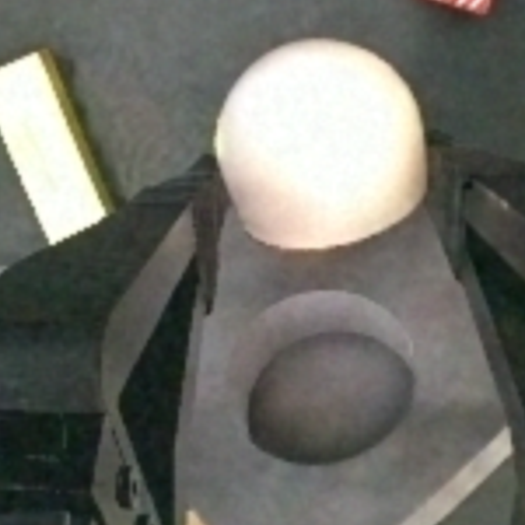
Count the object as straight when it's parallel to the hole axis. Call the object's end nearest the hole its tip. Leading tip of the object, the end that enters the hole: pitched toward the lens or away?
Toward the lens

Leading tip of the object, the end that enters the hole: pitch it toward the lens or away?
Away

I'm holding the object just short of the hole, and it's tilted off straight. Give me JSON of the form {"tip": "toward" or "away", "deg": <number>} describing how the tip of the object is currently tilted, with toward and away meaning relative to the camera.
{"tip": "toward", "deg": 23}

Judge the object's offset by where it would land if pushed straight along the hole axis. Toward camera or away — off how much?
20.3 mm away from the camera.

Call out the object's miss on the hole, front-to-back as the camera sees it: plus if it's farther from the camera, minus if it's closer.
+20.3 mm

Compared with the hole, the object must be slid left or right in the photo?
Left

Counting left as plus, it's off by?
-13.0 mm
